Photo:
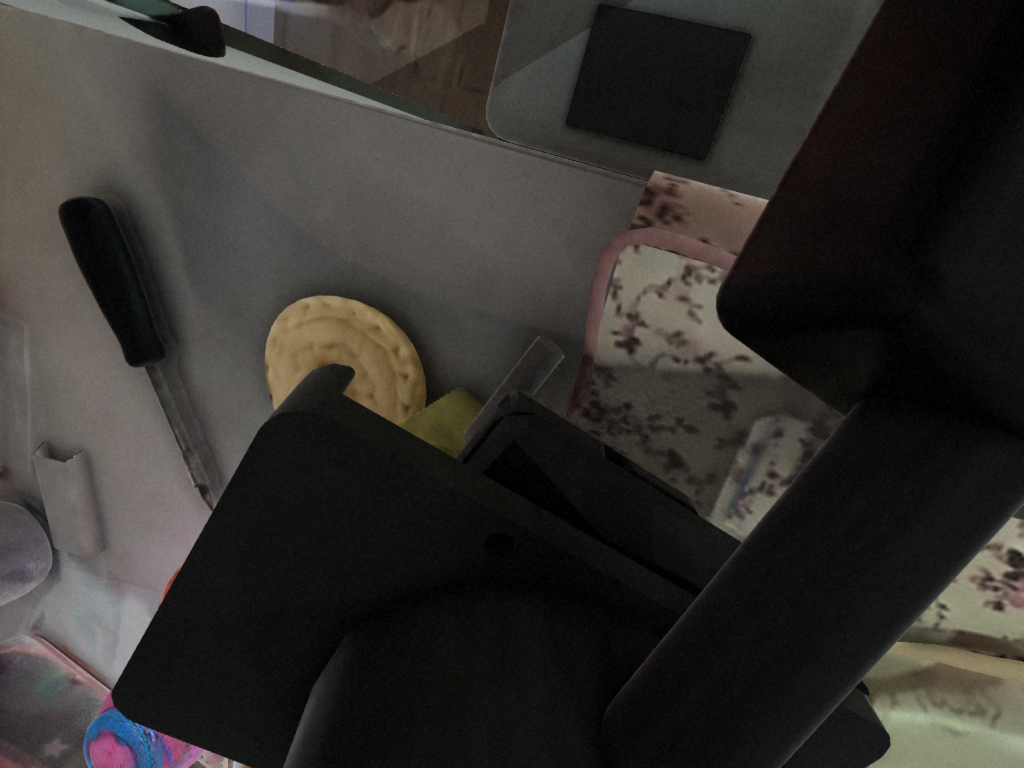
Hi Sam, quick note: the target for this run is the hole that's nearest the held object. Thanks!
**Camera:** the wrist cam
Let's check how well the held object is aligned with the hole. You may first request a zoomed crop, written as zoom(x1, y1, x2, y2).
zoom(400, 350, 540, 490)
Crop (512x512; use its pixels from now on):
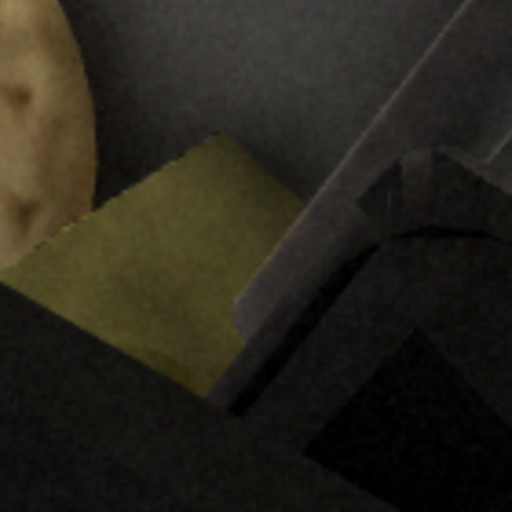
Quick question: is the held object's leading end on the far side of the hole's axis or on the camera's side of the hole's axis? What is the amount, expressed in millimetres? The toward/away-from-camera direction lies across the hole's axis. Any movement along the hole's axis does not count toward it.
Far side, 8.1 mm
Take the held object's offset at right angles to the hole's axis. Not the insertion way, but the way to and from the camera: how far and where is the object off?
8.1 mm too far from the camera
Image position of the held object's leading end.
[269, 345]
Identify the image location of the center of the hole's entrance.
[162, 409]
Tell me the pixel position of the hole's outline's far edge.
[193, 372]
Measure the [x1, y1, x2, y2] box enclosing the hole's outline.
[88, 345, 233, 475]
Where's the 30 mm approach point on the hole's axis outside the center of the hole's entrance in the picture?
[346, 178]
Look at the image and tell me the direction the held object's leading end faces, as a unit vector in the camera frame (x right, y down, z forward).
[-0.57, 0.72, 0.40]
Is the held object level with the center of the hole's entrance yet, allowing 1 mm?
No
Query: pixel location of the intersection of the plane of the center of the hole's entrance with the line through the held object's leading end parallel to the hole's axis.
[227, 396]
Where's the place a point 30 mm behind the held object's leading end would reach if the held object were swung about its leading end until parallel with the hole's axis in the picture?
[457, 116]
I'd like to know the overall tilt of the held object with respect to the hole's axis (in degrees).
1°
